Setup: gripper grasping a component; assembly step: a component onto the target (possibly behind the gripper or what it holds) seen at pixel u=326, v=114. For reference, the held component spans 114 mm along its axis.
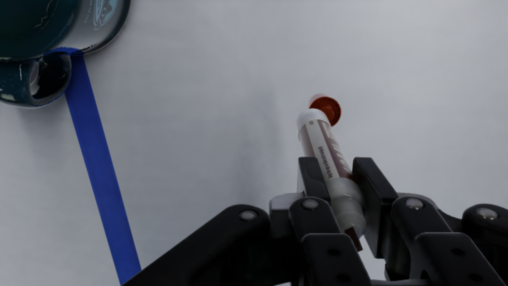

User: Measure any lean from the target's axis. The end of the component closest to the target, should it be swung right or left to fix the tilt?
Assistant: It should be swung right.
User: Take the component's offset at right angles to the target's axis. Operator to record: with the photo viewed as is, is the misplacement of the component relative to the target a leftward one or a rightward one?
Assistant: Leftward
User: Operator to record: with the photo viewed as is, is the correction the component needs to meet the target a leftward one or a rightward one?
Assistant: Rightward
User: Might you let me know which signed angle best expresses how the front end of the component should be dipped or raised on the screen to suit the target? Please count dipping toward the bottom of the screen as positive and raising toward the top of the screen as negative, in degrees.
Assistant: +7°
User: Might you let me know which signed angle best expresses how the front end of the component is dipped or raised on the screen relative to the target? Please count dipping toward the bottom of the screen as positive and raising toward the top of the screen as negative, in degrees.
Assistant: -7°
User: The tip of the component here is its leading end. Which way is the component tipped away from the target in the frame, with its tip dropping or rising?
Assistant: rising
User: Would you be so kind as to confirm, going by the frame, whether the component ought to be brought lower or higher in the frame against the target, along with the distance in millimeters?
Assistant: Higher, 4.4 mm
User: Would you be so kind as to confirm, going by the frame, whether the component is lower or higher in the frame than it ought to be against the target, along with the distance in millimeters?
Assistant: Lower, 4.4 mm
